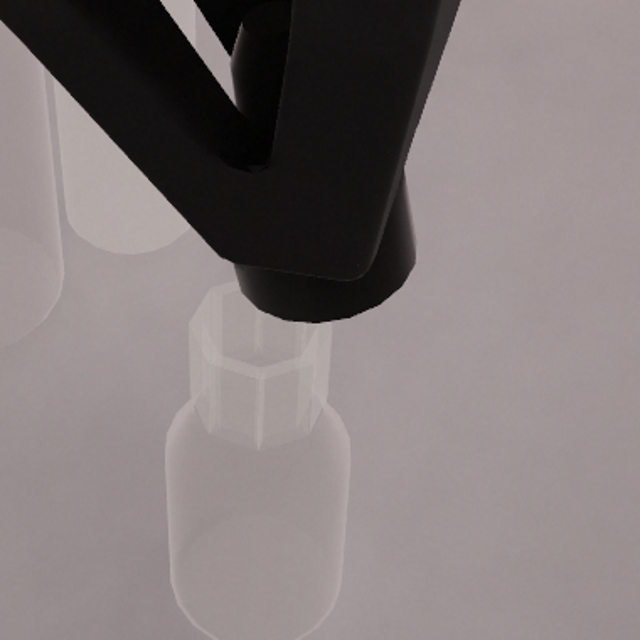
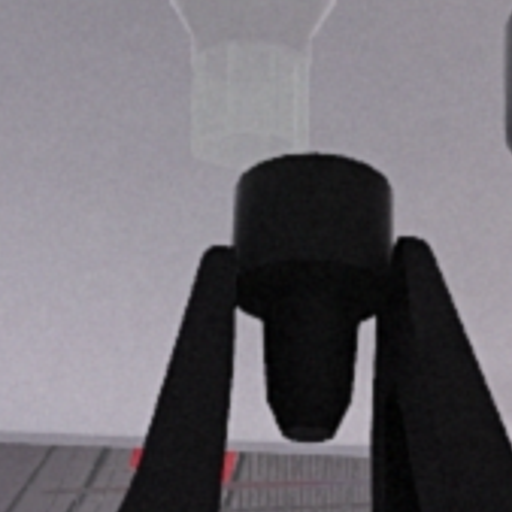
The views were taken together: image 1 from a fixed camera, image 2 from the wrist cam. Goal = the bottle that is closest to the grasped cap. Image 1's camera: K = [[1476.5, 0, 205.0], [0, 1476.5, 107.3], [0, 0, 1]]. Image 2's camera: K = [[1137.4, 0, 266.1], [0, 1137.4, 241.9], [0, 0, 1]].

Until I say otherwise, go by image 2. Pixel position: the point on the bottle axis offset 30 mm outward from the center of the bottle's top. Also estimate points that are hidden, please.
(243, 415)

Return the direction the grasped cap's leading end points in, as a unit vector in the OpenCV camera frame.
[0.02, -0.89, 0.46]

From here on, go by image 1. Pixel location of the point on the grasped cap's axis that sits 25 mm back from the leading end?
(282, 53)

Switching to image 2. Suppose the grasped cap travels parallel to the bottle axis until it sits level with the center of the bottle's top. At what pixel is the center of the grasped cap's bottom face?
(313, 164)

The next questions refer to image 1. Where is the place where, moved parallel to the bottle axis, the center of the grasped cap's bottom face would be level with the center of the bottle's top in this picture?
(324, 283)

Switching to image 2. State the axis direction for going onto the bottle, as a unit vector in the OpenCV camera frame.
[0.02, -0.96, 0.27]

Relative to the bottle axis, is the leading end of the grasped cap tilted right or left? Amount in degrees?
0°

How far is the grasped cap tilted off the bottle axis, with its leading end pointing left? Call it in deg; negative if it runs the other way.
0

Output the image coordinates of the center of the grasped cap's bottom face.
(313, 193)

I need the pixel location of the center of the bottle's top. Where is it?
(249, 150)

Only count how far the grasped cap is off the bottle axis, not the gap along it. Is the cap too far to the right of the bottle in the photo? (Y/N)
Y

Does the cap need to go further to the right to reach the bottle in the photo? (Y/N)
N

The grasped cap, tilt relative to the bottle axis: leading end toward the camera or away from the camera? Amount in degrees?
away, 12°

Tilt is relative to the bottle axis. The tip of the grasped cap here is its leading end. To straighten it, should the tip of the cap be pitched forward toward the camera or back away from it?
The tip should be pitched forward toward the camera.

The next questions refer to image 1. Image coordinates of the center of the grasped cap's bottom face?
(325, 258)

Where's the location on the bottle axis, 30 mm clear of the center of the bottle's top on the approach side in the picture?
(264, 85)

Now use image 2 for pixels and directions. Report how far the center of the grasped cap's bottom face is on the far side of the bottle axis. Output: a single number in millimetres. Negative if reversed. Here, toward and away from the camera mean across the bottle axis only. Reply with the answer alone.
+4

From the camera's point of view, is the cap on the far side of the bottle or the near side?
The far side

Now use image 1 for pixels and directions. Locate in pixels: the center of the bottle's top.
(260, 323)

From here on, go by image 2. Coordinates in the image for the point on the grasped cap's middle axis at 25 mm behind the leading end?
(312, 397)

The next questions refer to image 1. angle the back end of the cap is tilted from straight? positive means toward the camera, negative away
-3°

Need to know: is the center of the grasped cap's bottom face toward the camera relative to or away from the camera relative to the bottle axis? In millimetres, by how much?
away, 6 mm

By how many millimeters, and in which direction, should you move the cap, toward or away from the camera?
6 mm toward the camera

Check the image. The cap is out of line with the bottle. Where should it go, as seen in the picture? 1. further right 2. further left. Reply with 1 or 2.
2
